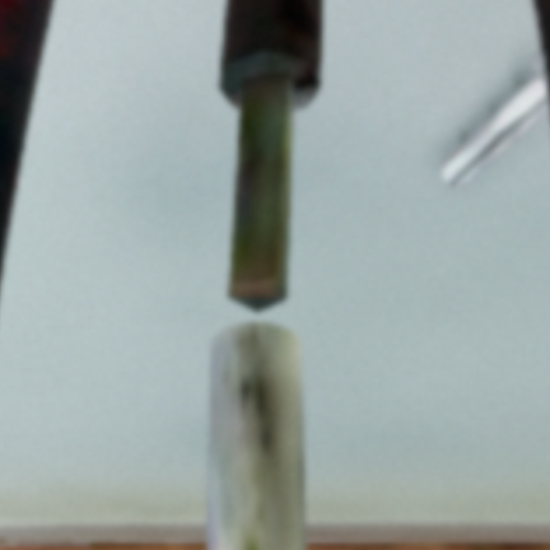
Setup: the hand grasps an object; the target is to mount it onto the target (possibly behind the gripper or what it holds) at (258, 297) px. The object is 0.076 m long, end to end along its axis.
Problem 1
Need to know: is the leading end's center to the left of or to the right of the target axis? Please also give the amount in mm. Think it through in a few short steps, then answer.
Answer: Leading end at (256, 346), target at (258, 297)
Gap along the axis ≈ 6.2 mm
Pushed straight on, it lands at (256, 307)
Its miss has a component of 1.2 px to the left
Scale that way ≈ 7.28 px/mm
Offset = 1.2 / 7.28 = 0.2 mm
So: 0.2 mm left
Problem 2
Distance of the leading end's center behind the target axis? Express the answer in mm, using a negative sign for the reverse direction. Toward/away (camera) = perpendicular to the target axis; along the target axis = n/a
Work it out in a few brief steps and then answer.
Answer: Leading end at (256, 346), target at (258, 297)
Gap along the axis ≈ 6.2 mm
Pushed straight on, it lands at (256, 307)
Its miss has a component of 9.8 px away from the viewer
Scale that way ≈ 3.61 px/mm
Offset = 9.8 / 3.61 = 2.7 mm
So: 2.7
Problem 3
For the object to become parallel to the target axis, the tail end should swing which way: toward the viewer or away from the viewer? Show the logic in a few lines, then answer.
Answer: If it were straight, the object would be seen about 62° from end-on
It's seen about 58° from end-on
Its tail end leans 62 - 58 = 4° toward the viewer, so its leading end points away from the viewer
So: away
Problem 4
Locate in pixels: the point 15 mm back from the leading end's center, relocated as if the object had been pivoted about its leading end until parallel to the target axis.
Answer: (254, 448)
